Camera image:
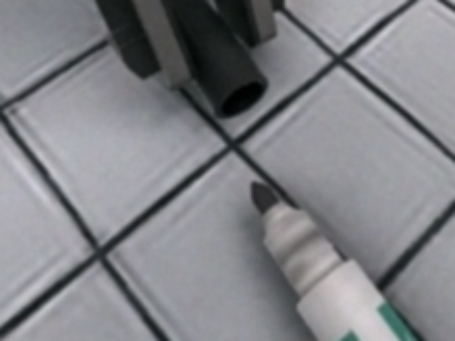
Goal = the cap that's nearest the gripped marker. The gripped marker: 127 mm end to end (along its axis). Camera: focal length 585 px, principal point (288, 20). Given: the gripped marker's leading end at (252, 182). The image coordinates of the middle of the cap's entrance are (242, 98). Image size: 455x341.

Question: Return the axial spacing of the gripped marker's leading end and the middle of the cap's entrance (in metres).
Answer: 0.020 m
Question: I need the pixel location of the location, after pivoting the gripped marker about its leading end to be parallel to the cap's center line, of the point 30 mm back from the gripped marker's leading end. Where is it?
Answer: (331, 305)
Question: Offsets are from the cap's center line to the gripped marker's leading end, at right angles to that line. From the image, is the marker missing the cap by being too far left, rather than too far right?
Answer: Yes
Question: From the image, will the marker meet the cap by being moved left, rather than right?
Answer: No
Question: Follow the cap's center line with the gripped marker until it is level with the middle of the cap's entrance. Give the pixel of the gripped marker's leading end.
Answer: (209, 115)
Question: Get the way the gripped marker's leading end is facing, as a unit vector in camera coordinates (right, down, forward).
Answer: [-0.60, -0.66, 0.45]
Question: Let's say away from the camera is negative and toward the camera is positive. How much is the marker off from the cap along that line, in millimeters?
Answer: +3 mm
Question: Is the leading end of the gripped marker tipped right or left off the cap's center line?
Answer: left
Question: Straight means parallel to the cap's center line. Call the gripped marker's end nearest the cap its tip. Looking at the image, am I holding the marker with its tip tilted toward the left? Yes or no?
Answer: Yes
